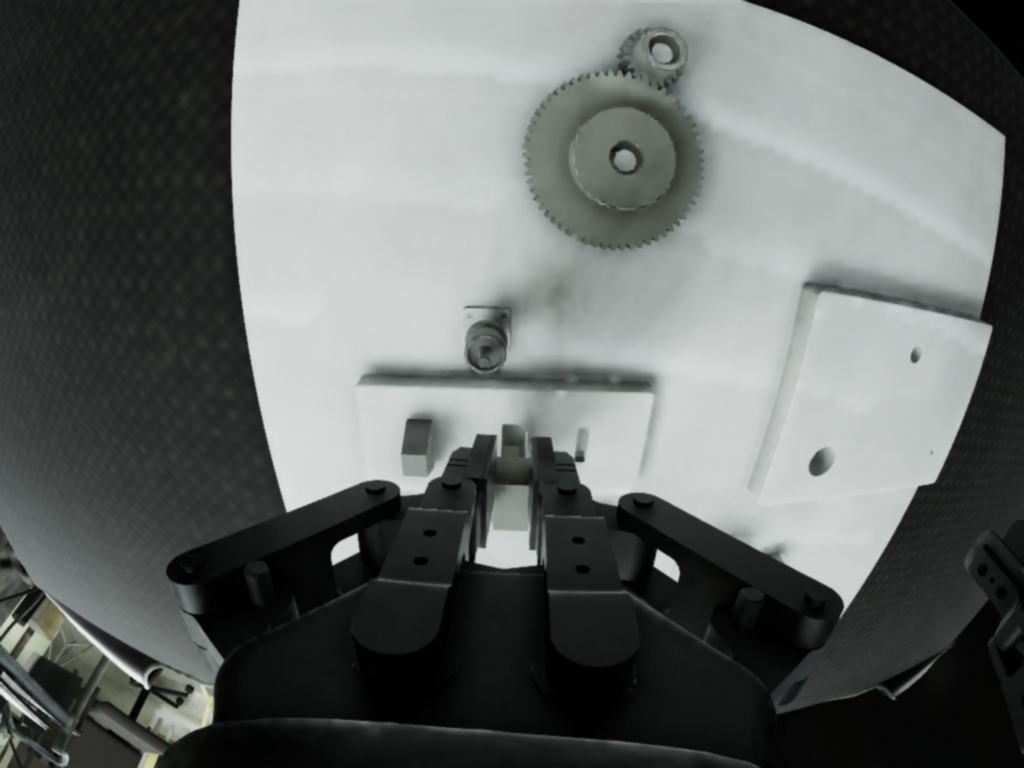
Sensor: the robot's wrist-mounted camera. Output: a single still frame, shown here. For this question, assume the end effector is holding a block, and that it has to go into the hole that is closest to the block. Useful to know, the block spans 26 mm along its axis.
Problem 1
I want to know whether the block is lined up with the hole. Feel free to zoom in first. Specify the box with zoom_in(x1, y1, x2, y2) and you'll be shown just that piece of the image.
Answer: zoom_in(450, 400, 600, 550)
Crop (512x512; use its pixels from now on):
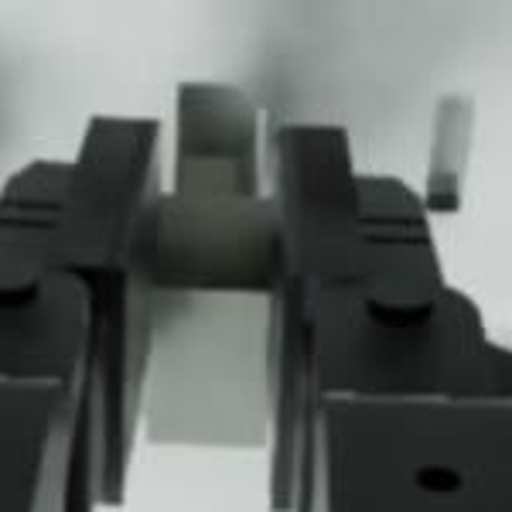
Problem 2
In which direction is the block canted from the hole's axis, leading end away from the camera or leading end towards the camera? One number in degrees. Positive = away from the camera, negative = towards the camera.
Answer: -1.5
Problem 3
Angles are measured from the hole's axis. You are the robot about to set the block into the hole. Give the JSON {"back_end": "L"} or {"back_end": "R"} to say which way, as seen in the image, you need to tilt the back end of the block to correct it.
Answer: {"back_end": "R"}
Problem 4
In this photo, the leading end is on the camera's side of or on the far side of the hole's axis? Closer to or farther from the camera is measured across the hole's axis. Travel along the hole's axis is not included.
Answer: far side
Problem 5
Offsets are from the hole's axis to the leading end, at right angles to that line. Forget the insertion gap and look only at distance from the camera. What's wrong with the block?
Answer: Too far from the camera.
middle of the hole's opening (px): [219, 153]
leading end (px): [217, 218]
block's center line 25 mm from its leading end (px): [208, 364]
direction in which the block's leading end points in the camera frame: [0.04, -0.44, 0.90]
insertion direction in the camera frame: [-0.02, -0.42, 0.91]
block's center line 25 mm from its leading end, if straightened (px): [222, 359]
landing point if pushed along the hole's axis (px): [216, 177]
